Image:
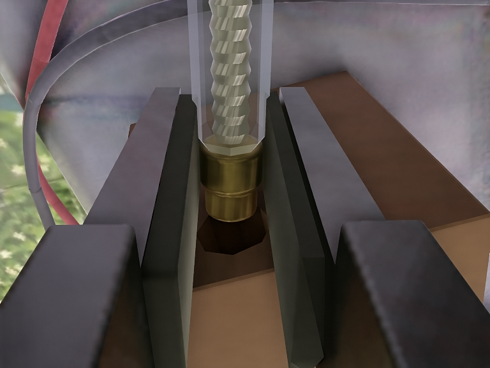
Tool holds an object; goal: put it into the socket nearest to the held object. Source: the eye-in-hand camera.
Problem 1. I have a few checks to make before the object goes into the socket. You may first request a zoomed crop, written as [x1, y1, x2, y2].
[70, 0, 370, 300]
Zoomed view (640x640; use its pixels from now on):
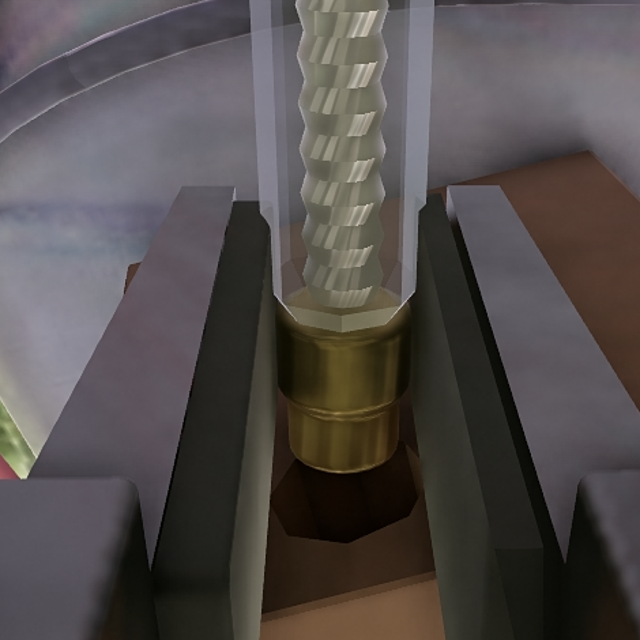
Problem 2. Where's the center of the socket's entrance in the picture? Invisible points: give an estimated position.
(348, 486)
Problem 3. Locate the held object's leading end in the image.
(343, 450)
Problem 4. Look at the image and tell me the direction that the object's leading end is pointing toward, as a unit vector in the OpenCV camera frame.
[-0.01, 0.86, 0.50]
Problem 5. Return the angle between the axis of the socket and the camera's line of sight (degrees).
52 deg
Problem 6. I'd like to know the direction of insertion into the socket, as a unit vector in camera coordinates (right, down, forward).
[0.20, 0.81, 0.55]
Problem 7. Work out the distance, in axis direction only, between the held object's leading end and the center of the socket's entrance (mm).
1.2 mm
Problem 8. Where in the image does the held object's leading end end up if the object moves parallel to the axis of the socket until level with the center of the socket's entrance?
(346, 460)
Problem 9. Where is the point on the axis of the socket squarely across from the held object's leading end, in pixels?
(345, 475)
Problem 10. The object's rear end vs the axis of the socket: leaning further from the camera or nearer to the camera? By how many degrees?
Further, 1 deg
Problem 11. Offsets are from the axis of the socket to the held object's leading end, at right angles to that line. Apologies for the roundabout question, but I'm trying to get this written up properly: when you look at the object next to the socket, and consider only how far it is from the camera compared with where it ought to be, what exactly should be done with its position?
Move it closer to the camera
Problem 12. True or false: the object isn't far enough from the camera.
False
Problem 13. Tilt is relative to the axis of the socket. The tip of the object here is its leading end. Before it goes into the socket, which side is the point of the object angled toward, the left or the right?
It's angled toward the left.
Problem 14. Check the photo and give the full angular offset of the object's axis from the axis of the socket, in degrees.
13 deg
